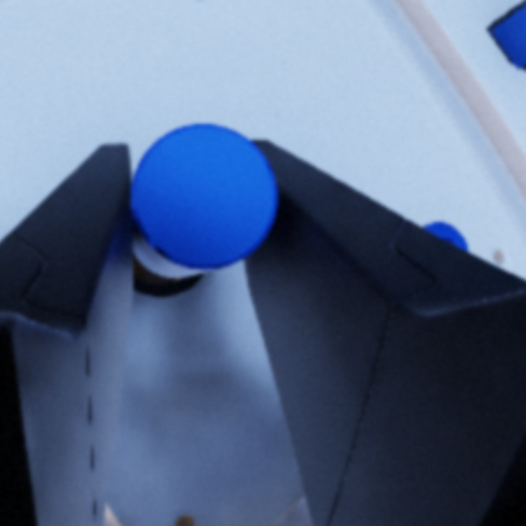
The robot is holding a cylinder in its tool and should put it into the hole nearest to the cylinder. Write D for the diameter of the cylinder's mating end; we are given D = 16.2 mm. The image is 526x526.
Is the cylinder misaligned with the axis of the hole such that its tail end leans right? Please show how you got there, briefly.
Leading end at [175, 231]
30 mm back along its center line: [189, 213]
If it were straight, that would be at [244, 180]
The difference has a component of 53.2 px left
At about 6.8 px/mm, that's 53.2 / 6.8 = 7.8 mm
Its tail end leans asin(7.8 / 30) = 15° that way, so its leading end points right
So: no

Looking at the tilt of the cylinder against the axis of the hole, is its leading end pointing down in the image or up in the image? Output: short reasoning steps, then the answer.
Leading end at [175, 231]
30 mm back along its center line: [189, 213]
If it were straight, that would be at [244, 180]
The difference has a component of 32.4 px down in the image
At about 7.07 px/mm, that's 32.4 / 7.07 = 4.6 mm
Its tail end leans asin(4.6 / 30) = 9° that way, so its leading end points up in the image
So: up

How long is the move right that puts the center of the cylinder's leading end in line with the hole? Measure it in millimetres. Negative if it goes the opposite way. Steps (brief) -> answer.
Leading end at [175, 231], hole at [157, 237]
Gap along the axis ≈ 4.7 mm
Pushed straight in, it lands at [166, 237]
Its miss has a component of 9.5 px right
Scale that way ≈ 5.31 px/mm
Offset = 9.5 / 5.31 = 1.8 mm
So: -1.8
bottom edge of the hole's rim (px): [158, 284]
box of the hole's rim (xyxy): [111, 191, 201, 284]
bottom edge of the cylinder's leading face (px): [176, 278]
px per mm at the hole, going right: 5.3
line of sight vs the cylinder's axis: 6°
